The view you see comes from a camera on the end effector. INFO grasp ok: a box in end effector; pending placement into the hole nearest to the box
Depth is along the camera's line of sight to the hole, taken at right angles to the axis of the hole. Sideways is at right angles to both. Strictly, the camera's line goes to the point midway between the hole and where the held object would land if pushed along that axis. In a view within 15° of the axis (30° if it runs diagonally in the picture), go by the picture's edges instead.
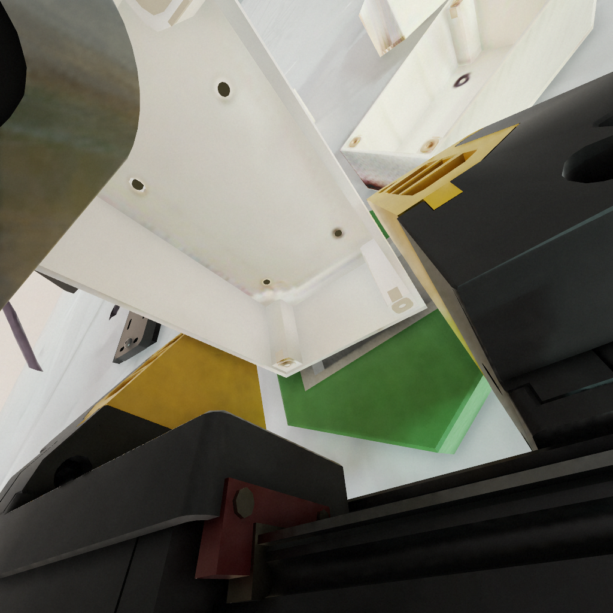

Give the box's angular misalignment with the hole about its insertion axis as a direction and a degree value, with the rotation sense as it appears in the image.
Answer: clockwise 6 deg

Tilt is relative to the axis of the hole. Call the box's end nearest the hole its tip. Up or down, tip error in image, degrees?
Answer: Down 3°

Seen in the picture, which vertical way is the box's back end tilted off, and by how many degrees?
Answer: Up, 3°

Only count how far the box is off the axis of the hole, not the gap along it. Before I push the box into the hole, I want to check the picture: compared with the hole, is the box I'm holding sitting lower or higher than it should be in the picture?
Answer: lower
